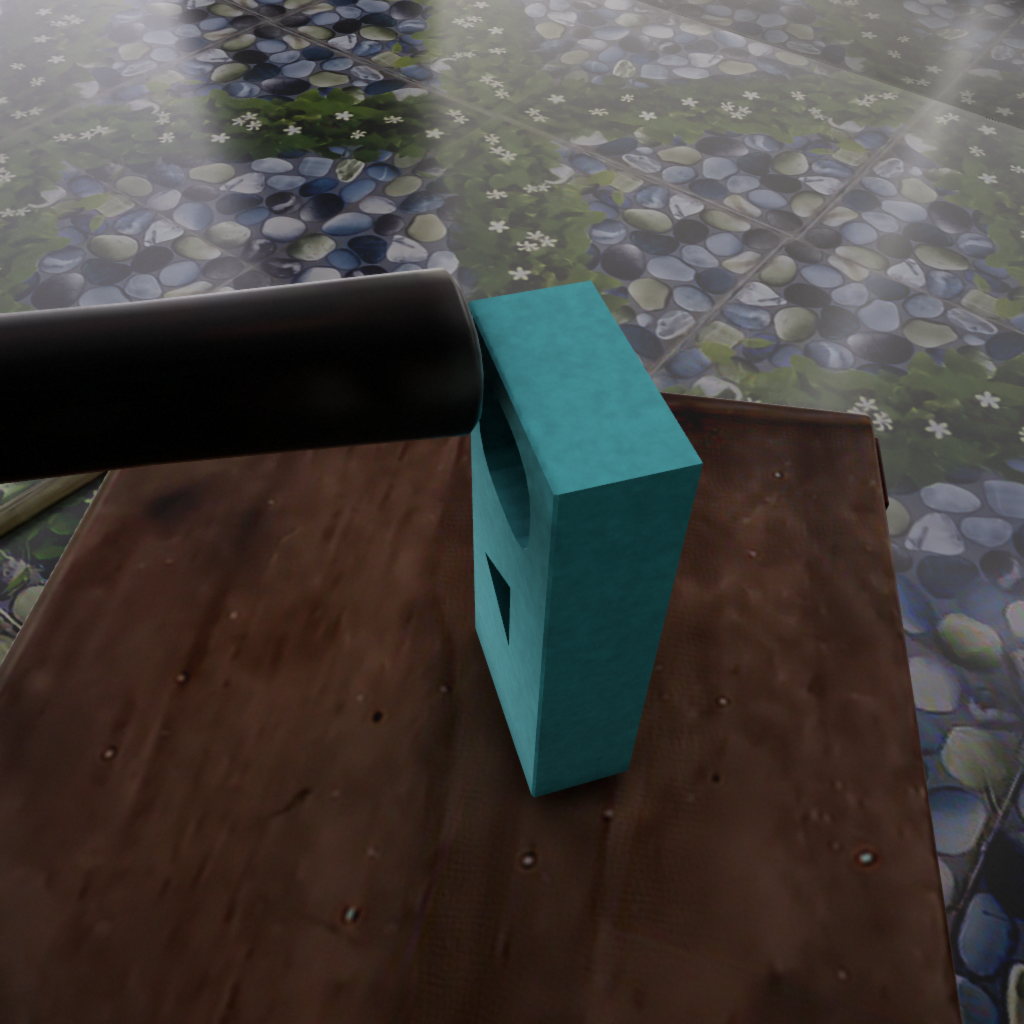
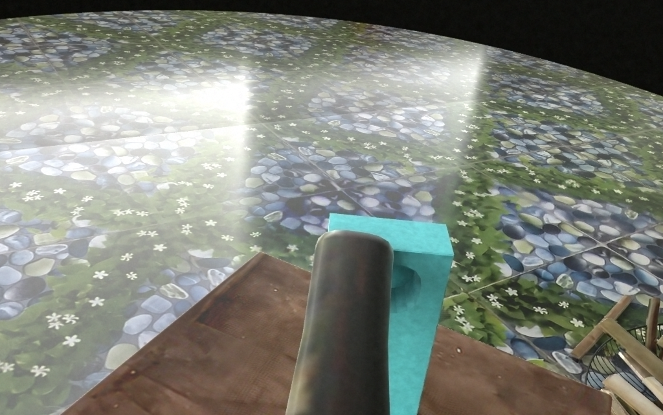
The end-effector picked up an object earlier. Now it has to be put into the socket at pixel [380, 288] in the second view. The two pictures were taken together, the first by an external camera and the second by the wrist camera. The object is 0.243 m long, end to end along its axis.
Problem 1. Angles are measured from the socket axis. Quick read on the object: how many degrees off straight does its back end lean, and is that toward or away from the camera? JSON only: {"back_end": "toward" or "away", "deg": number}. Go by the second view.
{"back_end": "toward", "deg": 3}
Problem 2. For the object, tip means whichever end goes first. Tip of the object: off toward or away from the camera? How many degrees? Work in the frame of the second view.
Away, 3°
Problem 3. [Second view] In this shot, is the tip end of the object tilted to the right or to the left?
It's tilted to the right.
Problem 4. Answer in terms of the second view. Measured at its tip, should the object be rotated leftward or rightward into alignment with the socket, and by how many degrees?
Leftward, 3°
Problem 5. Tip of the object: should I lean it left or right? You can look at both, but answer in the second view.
Left.
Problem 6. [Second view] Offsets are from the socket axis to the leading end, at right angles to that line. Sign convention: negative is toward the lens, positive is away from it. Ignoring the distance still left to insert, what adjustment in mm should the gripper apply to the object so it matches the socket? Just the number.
17.5
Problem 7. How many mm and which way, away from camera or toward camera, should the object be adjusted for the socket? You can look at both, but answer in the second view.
17.5 mm away from the camera.
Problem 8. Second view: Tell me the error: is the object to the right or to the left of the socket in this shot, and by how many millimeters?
To the left, 9.7 millimeters
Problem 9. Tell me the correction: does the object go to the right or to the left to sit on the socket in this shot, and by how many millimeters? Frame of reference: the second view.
To the right, 9.7 millimeters
